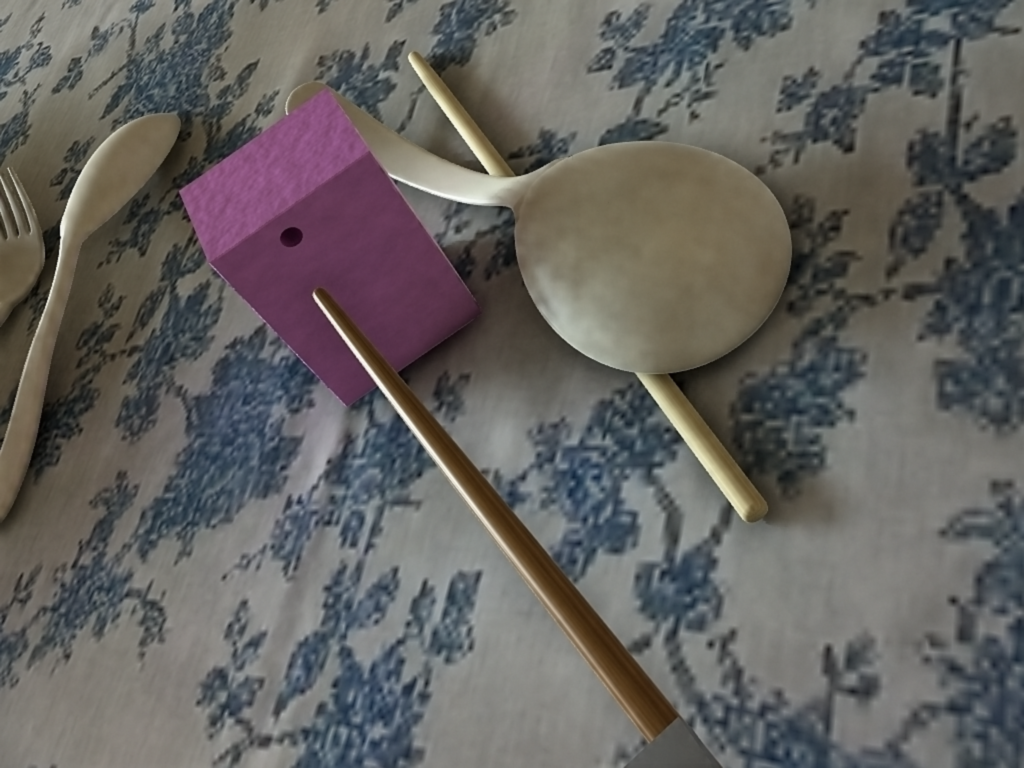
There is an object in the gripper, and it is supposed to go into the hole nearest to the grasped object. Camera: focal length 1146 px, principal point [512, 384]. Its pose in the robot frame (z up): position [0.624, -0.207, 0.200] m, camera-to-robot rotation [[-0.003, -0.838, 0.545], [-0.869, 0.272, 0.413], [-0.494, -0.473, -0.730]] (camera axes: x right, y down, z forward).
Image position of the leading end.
[317, 291]
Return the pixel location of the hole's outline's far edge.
[295, 245]
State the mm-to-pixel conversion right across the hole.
4.6
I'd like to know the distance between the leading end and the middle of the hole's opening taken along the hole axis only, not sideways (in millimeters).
25
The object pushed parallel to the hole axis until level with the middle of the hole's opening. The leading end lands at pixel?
[284, 227]
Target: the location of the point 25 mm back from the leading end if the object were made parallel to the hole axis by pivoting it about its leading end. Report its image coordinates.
[356, 366]
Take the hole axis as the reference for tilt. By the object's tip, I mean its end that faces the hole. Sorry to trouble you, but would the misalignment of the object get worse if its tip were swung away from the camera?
No
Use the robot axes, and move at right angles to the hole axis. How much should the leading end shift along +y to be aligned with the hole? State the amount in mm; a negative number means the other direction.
1
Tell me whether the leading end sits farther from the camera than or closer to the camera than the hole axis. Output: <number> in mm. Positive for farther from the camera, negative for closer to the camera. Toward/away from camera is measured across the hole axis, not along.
-3
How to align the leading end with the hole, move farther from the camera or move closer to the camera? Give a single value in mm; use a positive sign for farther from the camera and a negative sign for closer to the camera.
3
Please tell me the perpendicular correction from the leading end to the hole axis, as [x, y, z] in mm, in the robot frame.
[-0.3, 0.5, -2.9]
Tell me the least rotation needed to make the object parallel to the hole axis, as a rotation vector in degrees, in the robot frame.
[-4, 7, -6]
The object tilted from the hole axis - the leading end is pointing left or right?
left
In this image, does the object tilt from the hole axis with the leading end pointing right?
no
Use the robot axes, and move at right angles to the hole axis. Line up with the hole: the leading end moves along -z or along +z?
-z
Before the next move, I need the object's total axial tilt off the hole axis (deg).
10
